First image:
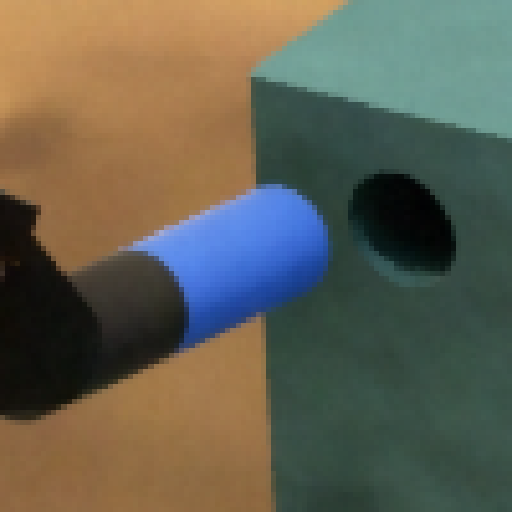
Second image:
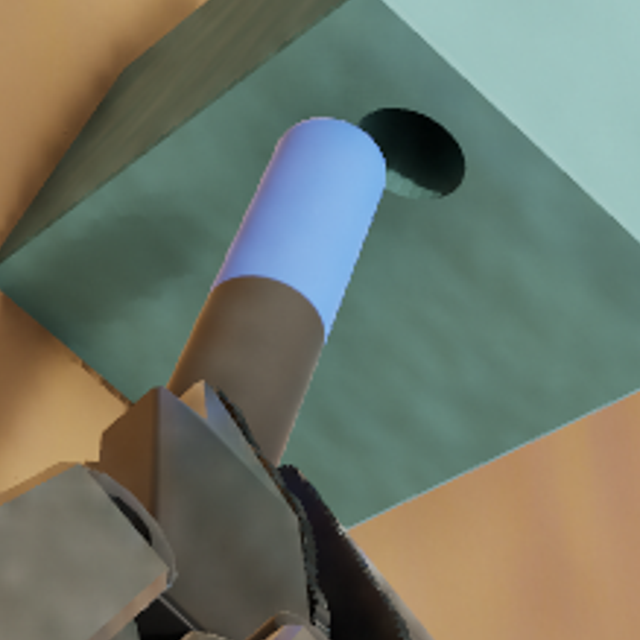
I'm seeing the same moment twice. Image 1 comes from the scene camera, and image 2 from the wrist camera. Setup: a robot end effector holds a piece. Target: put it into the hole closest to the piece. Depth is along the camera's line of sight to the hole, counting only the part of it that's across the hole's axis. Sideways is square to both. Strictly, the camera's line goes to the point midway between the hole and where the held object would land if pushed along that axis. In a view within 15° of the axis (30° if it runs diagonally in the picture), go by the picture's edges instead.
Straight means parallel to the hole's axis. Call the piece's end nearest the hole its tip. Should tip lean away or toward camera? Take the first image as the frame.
toward

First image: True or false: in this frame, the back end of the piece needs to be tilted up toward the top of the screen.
False

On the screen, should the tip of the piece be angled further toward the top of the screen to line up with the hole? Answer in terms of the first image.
Yes

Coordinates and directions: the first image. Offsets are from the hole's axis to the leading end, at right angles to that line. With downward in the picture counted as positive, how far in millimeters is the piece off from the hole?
-5 mm

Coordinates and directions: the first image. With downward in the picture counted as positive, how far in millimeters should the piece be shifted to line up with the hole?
+5 mm

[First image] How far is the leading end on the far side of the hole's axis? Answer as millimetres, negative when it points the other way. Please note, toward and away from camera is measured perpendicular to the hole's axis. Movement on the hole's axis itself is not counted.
4

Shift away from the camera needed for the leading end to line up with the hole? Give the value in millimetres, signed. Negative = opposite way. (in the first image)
-4
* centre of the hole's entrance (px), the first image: (401, 229)
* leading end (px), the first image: (288, 237)
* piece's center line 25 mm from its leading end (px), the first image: (134, 308)
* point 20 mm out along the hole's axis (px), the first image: (278, 320)
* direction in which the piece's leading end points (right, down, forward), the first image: [0.60, -0.22, 0.77]
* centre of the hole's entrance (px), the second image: (408, 154)
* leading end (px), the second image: (334, 156)
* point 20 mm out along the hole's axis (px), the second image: (333, 299)
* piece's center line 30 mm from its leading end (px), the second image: (245, 369)
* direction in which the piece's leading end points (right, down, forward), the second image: [0.24, -0.56, 0.79]
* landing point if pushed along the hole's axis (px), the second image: (364, 102)
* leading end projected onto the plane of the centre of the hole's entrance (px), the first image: (337, 202)

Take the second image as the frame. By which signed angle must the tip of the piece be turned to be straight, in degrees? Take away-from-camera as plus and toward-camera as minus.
-8.9°

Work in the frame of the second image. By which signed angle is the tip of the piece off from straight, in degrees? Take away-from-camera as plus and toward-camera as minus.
+8.9°

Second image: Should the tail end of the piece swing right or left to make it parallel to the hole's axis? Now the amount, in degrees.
left, 4.1°

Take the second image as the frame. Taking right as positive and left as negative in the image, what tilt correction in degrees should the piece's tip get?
4.1°
